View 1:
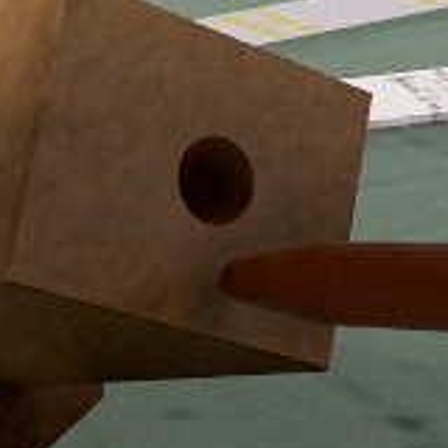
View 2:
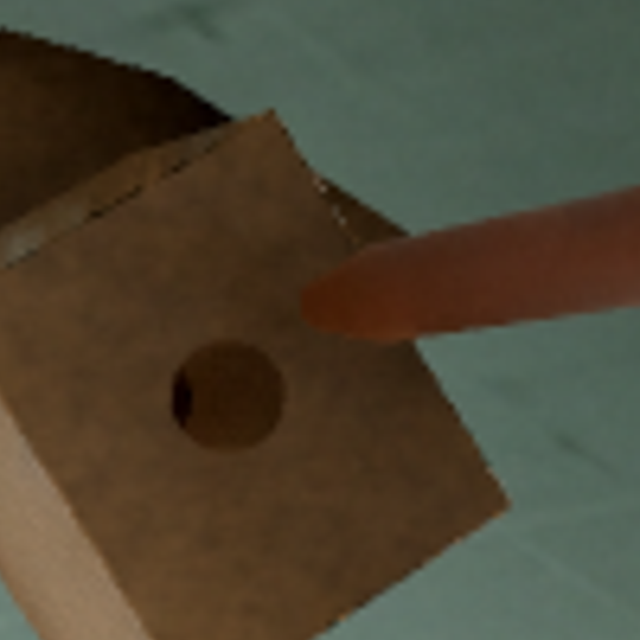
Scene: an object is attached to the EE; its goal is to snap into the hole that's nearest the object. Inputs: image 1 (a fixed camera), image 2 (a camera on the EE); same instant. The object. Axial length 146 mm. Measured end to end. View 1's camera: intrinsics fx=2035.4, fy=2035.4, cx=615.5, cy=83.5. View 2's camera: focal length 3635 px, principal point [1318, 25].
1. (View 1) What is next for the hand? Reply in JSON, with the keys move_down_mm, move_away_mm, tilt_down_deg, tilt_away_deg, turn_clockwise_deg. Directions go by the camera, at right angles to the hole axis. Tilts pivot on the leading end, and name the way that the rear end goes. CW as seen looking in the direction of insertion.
{"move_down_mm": -8.5, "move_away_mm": 0.8, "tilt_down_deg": -4, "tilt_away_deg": 2, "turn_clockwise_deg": 0}
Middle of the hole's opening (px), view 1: [216, 180]
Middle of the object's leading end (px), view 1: [237, 280]
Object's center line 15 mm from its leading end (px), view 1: [351, 283]
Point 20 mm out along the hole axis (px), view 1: [373, 155]
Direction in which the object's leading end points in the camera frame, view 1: [-0.72, 0.05, 0.69]
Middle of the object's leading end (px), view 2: [323, 304]
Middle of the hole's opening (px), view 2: [228, 396]
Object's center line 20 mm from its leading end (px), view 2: [426, 284]
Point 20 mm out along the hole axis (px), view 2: [302, 393]
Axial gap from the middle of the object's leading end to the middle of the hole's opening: 0.23 cm
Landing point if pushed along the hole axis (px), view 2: [315, 305]
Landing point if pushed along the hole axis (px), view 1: [220, 282]
